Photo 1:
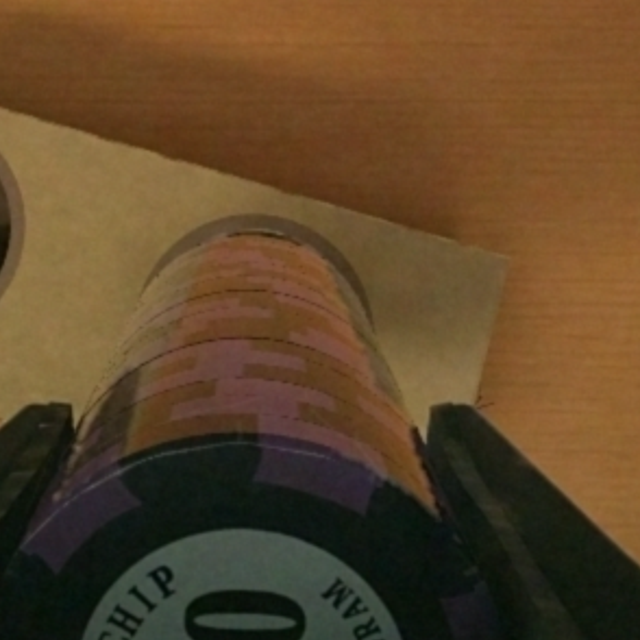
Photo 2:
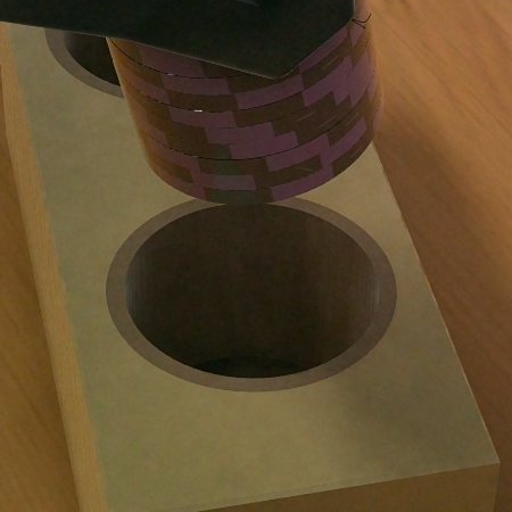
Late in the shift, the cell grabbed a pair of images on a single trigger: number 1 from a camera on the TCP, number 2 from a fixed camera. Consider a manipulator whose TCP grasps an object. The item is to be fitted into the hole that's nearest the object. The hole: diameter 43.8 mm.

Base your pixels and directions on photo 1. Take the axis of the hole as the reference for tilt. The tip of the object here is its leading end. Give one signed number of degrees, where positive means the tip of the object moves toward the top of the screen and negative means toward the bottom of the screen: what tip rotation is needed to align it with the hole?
-12.6
